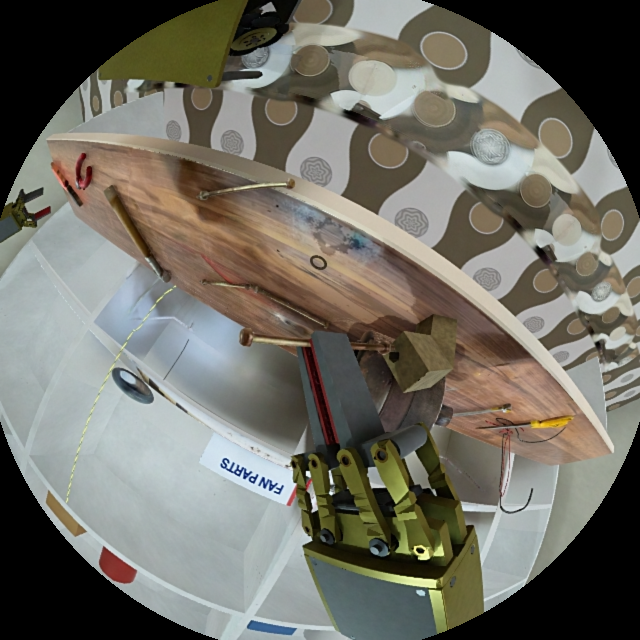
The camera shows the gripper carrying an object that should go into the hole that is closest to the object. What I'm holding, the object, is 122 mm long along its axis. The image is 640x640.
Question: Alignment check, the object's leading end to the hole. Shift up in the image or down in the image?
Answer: down
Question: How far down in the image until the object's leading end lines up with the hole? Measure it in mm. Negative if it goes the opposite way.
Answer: 6.1
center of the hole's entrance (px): (394, 355)
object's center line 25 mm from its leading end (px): (374, 347)
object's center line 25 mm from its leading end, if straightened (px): (372, 346)
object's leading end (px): (392, 348)
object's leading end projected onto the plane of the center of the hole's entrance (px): (394, 348)
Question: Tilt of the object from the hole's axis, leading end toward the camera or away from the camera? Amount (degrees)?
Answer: 5° away
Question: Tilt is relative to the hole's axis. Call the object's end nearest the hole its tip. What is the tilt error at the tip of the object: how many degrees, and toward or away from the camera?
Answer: 5° away from the camera
